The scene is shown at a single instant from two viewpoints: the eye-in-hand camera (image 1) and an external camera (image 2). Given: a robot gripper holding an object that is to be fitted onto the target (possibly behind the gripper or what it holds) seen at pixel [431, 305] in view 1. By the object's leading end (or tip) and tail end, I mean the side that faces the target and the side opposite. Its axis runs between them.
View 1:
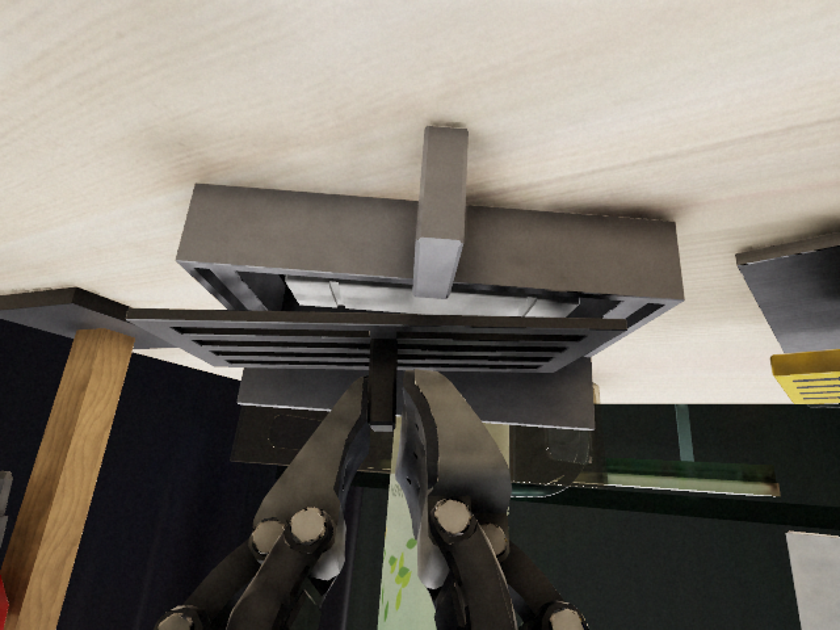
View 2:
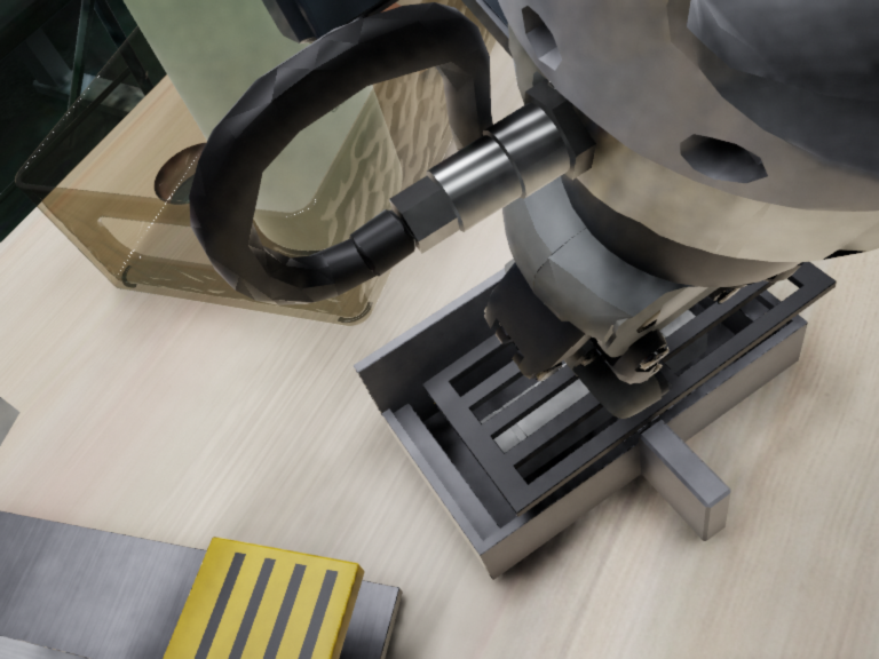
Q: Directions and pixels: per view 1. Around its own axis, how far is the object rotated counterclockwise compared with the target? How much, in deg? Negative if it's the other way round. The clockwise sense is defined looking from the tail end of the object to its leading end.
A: -1

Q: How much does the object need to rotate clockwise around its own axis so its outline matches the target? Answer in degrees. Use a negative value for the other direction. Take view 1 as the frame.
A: -1

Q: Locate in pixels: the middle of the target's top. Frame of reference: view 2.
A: [586, 379]

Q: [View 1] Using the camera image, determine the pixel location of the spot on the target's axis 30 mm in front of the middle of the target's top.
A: [425, 392]

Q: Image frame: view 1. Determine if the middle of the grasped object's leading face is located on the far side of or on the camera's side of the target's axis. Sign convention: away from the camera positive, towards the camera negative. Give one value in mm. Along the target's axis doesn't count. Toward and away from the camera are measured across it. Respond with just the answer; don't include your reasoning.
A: -3

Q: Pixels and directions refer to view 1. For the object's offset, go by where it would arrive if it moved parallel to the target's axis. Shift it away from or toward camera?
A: Away

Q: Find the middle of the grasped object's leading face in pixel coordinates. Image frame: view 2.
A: [620, 340]

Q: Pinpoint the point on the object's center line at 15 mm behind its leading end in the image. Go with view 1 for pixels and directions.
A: [384, 387]

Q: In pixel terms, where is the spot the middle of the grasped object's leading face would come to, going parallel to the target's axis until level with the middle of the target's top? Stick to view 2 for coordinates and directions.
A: [622, 363]

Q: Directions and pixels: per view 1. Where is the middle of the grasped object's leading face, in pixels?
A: [385, 341]

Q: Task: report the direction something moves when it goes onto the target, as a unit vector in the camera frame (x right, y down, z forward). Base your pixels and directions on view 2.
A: [0.22, 0.57, 0.79]

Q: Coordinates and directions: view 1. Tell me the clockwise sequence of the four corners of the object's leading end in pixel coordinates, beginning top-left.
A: [127, 307], [626, 318], [552, 364], [215, 358]

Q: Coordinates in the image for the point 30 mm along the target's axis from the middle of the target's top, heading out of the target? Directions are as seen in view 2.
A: [579, 332]

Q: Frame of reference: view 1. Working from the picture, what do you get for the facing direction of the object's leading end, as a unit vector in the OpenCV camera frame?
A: [0.01, -0.95, 0.30]

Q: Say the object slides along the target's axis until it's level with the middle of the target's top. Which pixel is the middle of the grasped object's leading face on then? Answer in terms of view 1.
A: [389, 299]

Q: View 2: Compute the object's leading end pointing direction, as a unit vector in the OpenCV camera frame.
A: [0.28, 0.55, 0.79]

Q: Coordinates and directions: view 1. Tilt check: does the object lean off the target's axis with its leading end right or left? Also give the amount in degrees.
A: 4° left

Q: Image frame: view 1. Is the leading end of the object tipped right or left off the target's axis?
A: Left

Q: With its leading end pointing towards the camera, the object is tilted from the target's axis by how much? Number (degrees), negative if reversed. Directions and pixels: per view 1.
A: +1

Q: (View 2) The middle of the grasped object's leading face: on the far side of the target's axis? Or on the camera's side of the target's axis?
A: Far side

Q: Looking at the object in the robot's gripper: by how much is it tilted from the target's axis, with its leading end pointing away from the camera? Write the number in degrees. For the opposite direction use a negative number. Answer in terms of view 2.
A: +1

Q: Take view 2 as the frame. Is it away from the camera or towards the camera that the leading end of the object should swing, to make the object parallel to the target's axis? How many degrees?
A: 1° towards
